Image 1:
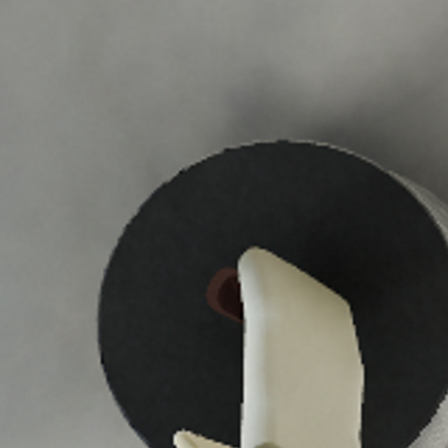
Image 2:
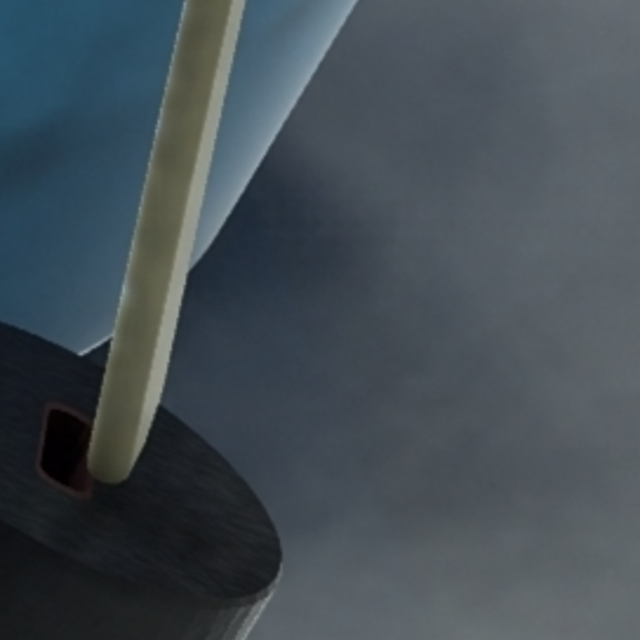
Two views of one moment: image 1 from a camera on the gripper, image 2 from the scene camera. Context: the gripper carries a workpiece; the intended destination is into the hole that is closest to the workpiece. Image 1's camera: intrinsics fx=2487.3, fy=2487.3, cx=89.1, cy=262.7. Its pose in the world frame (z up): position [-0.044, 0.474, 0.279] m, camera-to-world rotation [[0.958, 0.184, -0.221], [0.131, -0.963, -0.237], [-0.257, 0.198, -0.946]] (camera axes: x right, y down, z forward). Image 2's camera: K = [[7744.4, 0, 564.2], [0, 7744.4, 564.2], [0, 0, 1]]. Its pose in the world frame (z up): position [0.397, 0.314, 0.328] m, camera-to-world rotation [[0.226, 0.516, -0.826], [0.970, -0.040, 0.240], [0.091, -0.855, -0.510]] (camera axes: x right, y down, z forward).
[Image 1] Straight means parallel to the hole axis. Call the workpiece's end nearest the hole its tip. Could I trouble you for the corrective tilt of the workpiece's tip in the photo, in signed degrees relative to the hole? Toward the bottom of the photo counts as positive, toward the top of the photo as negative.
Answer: +24°

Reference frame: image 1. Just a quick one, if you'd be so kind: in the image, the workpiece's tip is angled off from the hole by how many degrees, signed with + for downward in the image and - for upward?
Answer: -24°

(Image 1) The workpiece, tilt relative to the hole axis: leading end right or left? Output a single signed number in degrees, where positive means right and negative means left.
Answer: -8

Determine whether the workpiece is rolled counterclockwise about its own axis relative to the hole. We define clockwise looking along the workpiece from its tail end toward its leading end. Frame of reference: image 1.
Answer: No

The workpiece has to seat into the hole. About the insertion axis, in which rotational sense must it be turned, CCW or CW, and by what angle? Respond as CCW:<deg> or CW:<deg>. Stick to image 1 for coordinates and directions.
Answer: CCW:6

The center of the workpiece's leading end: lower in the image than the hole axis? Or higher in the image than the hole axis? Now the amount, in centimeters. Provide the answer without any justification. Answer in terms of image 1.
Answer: Higher, 0.28 cm
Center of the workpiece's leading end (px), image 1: (292,282)
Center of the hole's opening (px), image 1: (277,315)
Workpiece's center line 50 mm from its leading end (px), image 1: (327,407)
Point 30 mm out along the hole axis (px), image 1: (240,240)
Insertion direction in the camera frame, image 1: [0.18, 0.23, 0.96]
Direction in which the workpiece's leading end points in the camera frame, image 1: [0.03, -0.18, 0.98]
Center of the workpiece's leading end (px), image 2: (118,453)
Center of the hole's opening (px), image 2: (68,450)
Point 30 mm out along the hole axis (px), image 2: (267,113)
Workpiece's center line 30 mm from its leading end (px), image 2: (183,141)
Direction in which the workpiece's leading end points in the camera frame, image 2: [-0.19, 0.72, 0.67]
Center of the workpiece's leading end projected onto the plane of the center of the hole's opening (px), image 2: (108,471)
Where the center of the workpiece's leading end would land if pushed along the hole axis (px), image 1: (294,286)
